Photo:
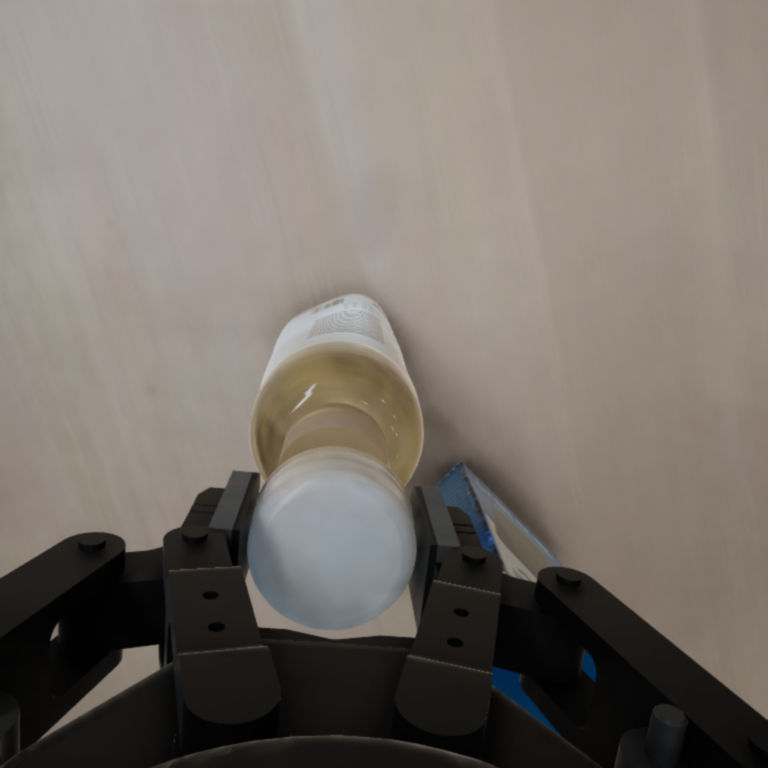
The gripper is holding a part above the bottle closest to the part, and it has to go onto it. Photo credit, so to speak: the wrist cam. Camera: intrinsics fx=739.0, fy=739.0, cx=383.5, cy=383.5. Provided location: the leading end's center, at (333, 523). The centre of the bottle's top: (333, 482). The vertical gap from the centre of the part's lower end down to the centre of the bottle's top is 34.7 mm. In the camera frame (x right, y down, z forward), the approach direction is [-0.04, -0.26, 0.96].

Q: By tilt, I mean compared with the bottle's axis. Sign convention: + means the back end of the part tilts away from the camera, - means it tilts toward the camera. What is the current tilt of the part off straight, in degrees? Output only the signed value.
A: -5

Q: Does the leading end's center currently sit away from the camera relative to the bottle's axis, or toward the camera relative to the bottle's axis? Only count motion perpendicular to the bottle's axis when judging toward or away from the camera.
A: toward

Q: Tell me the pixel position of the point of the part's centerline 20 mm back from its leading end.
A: (332, 554)

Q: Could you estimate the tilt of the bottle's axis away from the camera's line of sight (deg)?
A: 23°

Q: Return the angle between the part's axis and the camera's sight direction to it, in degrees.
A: 21°

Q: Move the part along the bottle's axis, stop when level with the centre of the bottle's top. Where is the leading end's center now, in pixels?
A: (336, 472)

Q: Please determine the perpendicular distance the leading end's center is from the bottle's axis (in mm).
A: 3.3 mm
